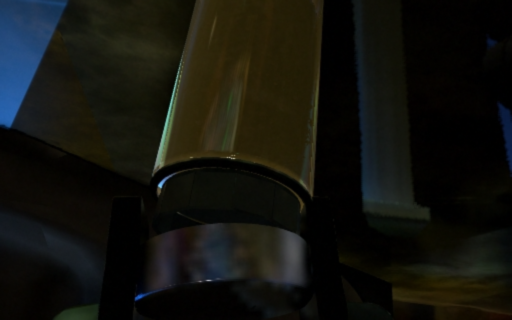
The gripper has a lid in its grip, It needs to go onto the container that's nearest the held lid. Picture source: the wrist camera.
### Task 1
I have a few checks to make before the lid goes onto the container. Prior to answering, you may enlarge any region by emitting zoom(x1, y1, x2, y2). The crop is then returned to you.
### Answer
zoom(100, 60, 360, 320)
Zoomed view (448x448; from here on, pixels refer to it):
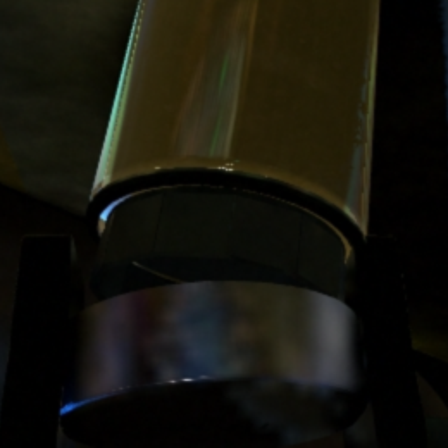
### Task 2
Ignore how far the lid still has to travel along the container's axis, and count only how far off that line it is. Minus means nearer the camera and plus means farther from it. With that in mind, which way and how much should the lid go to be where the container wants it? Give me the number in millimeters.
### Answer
-1.9 mm
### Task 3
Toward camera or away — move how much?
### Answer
1.9 mm toward the camera.
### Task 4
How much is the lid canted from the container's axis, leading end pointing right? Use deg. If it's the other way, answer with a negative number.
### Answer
-10
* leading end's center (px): (211, 337)
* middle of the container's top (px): (216, 306)
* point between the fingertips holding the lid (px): (209, 252)
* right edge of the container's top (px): (341, 324)
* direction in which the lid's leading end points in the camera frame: [-0.06, -0.87, 0.50]
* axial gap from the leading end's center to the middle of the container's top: 4.1 mm
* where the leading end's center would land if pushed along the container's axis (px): (215, 311)
